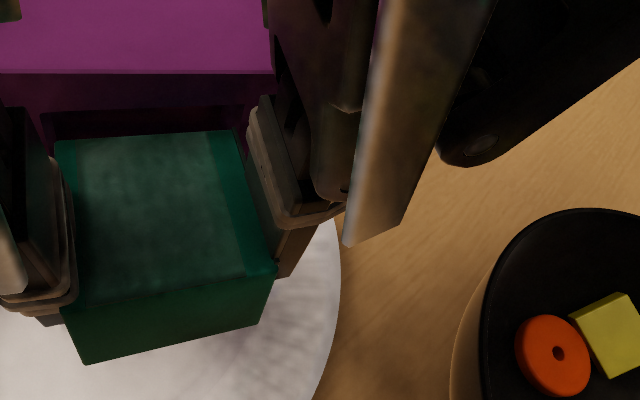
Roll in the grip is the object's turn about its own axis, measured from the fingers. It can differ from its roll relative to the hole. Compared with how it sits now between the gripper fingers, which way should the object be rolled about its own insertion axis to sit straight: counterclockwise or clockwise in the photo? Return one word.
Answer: counterclockwise
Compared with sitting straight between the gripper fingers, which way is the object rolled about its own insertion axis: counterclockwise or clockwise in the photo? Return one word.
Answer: clockwise
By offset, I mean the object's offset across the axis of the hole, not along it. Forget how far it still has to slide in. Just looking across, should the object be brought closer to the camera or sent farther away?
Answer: closer
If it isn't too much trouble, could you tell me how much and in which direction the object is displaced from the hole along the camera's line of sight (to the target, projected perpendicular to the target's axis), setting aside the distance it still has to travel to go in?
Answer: 2.3 mm away from the camera
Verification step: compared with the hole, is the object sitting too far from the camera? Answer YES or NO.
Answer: YES
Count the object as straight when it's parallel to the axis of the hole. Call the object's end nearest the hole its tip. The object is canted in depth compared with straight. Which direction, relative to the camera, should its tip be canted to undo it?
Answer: Toward the camera
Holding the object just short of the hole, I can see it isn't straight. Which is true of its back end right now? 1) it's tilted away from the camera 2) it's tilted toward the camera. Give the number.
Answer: 2
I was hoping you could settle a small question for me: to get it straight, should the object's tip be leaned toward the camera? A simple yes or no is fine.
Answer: Yes
